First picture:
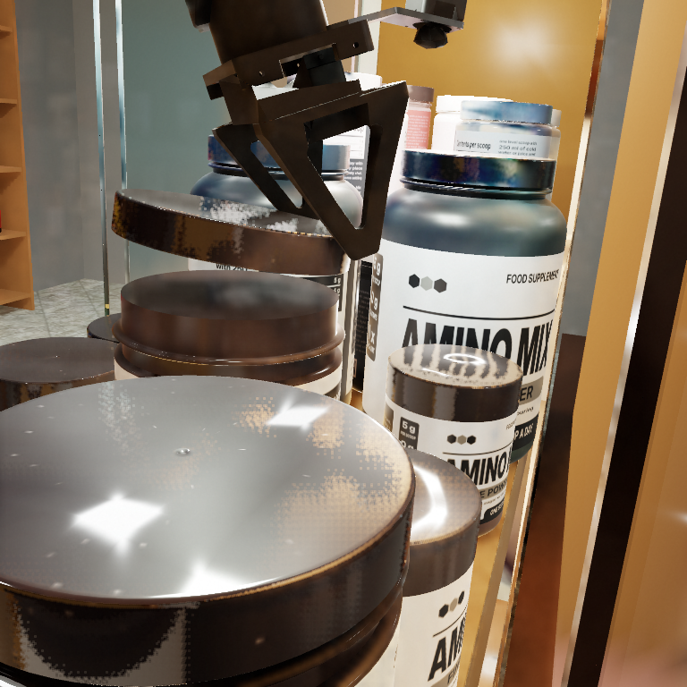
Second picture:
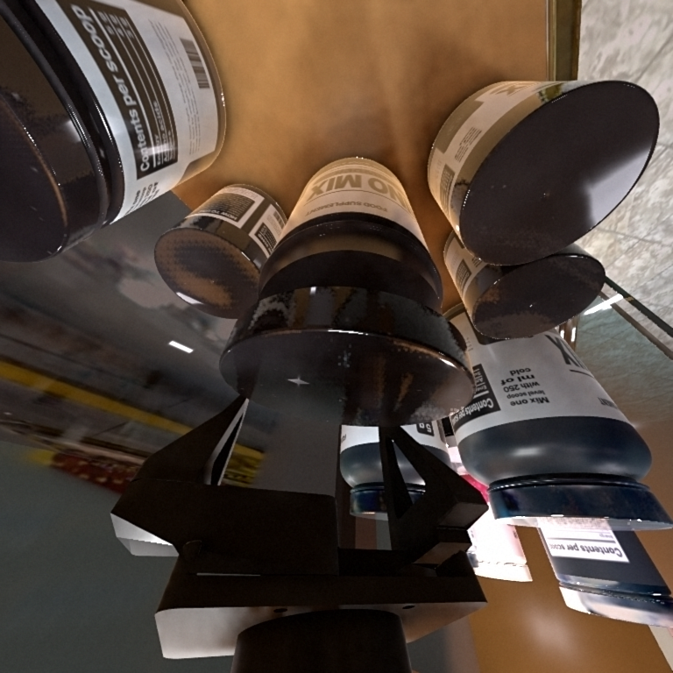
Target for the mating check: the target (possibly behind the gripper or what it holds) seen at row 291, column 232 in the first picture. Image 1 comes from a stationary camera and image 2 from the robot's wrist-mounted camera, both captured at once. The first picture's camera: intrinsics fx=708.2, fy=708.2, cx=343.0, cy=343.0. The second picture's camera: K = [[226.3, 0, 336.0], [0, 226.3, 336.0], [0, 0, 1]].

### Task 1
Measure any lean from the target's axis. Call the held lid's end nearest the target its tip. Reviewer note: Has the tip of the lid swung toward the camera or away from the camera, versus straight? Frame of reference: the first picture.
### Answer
The tip has swung 2° toward the camera.

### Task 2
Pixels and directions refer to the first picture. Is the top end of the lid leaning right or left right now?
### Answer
Right
